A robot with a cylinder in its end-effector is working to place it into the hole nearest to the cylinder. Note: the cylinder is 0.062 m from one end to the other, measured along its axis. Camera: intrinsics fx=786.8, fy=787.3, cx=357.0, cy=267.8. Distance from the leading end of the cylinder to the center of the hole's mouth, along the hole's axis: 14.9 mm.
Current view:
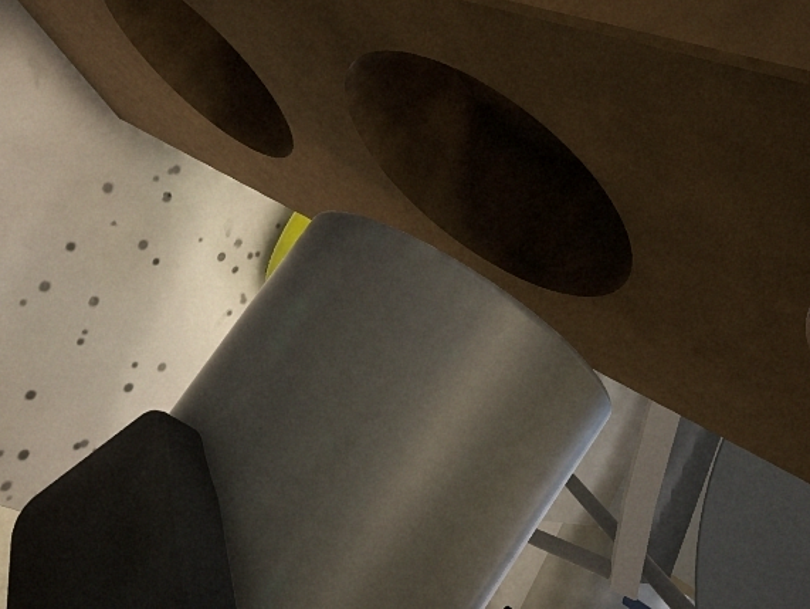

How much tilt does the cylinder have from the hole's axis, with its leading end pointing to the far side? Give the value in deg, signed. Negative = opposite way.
-4
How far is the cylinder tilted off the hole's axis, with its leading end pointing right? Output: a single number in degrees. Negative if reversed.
-4
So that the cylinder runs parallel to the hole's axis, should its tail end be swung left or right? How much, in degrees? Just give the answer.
left, 4°
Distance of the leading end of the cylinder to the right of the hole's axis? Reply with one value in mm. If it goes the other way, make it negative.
8
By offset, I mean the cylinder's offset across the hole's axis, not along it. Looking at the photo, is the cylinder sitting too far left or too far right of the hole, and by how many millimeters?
Too far right, 8 mm
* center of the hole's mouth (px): (477, 184)
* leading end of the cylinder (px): (460, 310)
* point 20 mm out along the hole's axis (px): (383, 302)
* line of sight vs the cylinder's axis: 78°
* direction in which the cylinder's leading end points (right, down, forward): [0.57, -0.80, 0.17]
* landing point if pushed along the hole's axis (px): (528, 222)
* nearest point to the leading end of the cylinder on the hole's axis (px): (408, 270)
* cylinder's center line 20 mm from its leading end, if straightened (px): (362, 440)
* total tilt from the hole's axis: 5°
